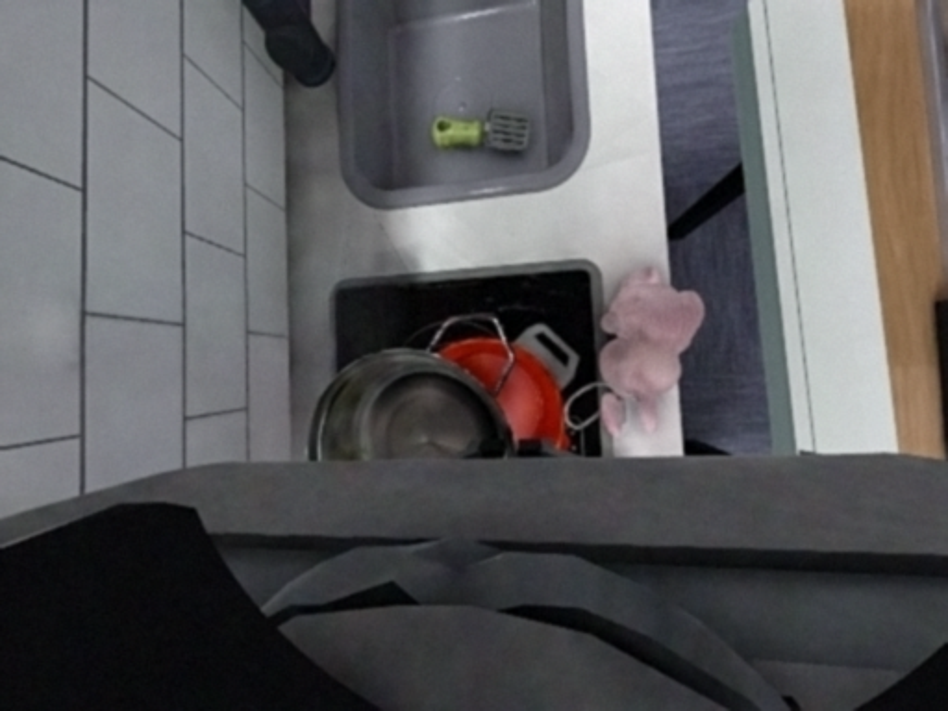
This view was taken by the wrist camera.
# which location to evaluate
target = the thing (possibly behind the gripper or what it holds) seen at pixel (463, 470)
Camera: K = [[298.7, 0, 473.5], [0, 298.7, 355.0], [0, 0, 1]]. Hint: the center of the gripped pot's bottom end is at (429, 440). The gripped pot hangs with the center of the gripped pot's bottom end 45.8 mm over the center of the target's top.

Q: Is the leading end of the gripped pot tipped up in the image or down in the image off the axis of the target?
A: up
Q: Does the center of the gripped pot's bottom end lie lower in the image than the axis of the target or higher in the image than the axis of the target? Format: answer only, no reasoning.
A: higher
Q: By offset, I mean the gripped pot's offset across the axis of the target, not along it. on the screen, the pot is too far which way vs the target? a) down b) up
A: b
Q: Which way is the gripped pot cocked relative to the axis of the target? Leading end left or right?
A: right
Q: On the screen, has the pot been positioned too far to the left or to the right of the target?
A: It has been positioned too far to the left.
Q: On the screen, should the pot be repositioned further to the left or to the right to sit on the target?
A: It should be repositioned further to the right.
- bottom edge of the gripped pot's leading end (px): (431, 514)
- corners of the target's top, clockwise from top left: (334, 288), (591, 268), (616, 684), (343, 661)
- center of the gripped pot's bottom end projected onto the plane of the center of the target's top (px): (447, 423)
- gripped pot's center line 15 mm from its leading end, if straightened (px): (420, 448)
